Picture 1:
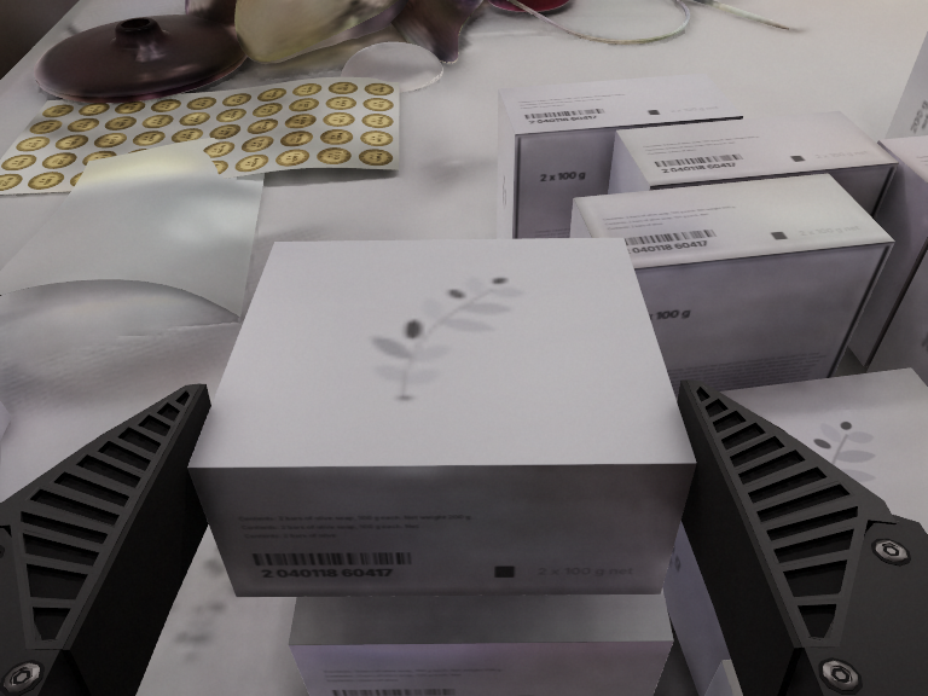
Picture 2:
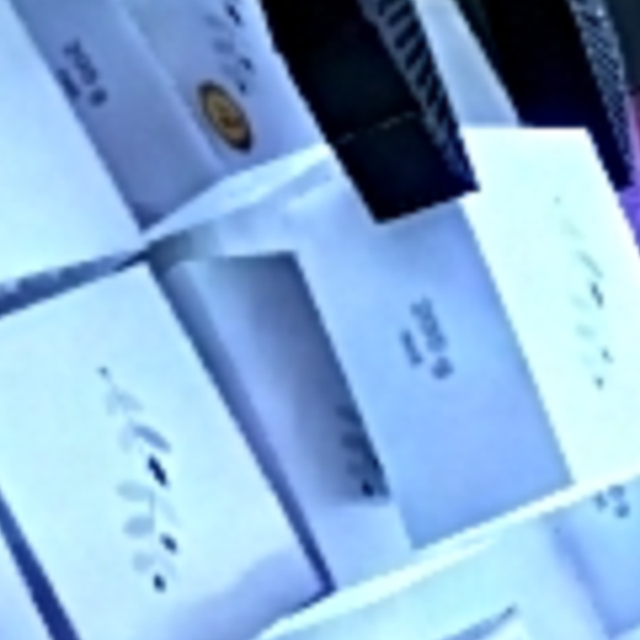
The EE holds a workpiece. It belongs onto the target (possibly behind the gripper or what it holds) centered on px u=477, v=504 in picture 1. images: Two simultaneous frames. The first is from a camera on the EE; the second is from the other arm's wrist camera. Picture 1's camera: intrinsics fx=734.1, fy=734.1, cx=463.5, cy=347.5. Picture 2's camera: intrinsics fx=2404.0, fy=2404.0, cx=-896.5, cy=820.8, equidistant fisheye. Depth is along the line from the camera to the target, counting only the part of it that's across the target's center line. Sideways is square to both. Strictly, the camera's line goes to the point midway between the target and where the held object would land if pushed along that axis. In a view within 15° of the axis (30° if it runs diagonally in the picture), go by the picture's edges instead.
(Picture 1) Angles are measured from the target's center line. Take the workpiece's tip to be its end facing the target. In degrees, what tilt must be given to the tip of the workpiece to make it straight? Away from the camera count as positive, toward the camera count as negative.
+4.0°

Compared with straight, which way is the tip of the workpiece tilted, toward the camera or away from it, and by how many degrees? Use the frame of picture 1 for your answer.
Toward the camera, 4.0°

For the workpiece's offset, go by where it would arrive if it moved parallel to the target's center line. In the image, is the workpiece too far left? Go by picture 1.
Yes
